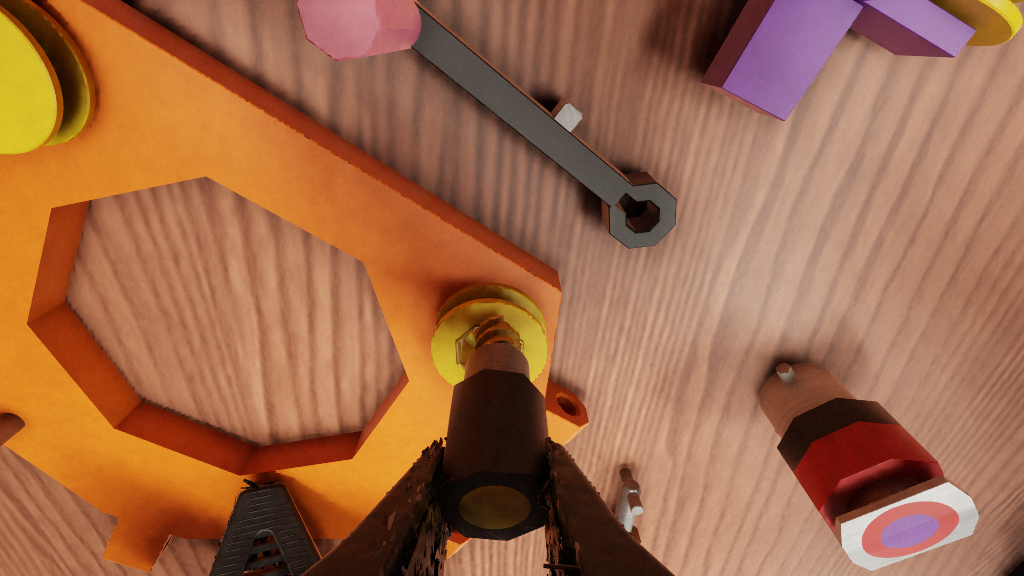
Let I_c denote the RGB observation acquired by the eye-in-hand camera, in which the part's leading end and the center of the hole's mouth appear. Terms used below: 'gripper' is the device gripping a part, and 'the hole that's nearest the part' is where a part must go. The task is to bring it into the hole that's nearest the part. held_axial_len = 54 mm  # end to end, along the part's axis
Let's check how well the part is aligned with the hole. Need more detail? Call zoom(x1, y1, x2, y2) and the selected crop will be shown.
zoom(380, 210, 660, 490)
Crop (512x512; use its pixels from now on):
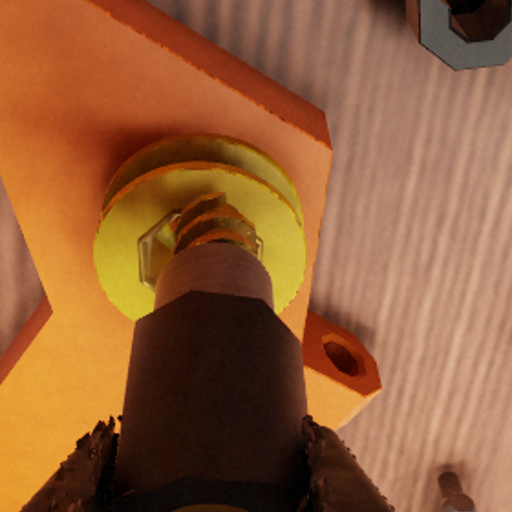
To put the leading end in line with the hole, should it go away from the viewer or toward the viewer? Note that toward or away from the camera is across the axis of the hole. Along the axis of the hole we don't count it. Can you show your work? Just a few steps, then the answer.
Leading end at [215, 221], hole at [199, 262]
Gap along the axis ≈ 0.7 mm
Pushed straight in, it lands at [215, 218]
Its miss has a component of 44.4 px toward the viewer
Scale that way ≈ 5.26 px/mm
Offset = 44.4 / 5.26 = 8.4 mm
Answer: away
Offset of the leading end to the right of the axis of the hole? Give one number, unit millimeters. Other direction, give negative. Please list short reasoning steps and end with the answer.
Leading end at [215, 221], hole at [199, 262]
Gap along the axis ≈ 0.7 mm
Pushed straight in, it lands at [215, 218]
Its miss has a component of 14.4 px to the right
Scale that way ≈ 6.42 px/mm
Offset = 14.4 / 6.42 = 2.2 mm
Answer: +2.2
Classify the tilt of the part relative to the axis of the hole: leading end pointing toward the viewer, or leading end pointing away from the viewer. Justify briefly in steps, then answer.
If it were straight, the part would be seen about 34° from end-on
It's seen about 37° from end-on
Its rear end leans 37 - 34 = 3° away from the viewer, so its leading end points toward the viewer
Answer: toward
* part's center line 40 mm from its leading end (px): [211, 434]
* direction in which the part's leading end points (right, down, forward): [-0.01, -0.52, 0.85]
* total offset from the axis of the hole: 8.7 mm
